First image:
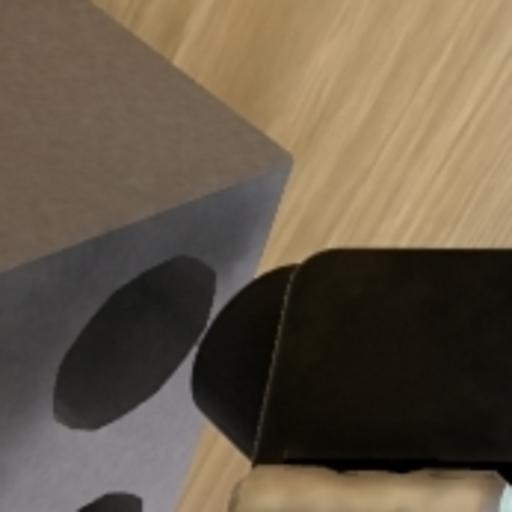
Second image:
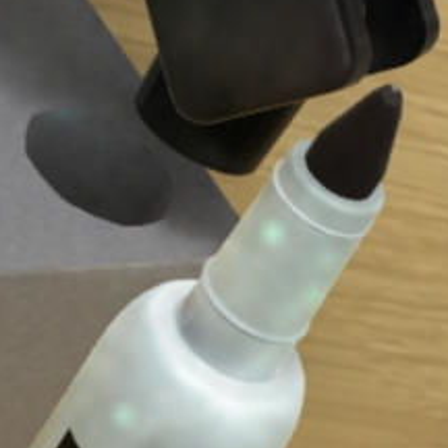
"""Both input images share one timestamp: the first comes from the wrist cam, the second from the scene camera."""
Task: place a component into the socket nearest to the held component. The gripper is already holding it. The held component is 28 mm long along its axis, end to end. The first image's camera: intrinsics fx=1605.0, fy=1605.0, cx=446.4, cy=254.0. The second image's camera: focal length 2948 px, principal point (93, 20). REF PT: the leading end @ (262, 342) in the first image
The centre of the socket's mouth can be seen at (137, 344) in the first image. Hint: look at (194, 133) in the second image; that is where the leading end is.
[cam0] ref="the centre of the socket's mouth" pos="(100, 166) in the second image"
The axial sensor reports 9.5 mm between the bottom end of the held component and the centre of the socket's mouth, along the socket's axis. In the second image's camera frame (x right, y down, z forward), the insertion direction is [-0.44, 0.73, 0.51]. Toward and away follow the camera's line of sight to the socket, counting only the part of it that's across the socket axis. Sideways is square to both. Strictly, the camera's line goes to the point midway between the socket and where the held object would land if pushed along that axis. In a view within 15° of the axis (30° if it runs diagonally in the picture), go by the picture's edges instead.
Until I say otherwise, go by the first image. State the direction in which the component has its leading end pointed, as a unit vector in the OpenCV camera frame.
[-0.70, -0.49, 0.52]
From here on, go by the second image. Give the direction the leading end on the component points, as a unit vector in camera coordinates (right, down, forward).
[-0.48, 0.81, 0.35]
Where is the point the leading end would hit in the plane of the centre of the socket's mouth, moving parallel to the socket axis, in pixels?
(156, 192)
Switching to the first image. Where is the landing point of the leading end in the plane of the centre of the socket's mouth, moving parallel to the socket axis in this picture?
(187, 280)
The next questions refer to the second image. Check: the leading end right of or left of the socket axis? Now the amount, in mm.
Right, 7.0 mm
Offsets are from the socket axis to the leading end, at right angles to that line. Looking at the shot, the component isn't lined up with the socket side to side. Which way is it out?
Right
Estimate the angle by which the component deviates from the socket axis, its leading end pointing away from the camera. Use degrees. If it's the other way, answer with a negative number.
-10
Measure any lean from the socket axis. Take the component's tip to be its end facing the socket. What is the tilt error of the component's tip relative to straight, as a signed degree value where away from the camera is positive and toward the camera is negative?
-10°
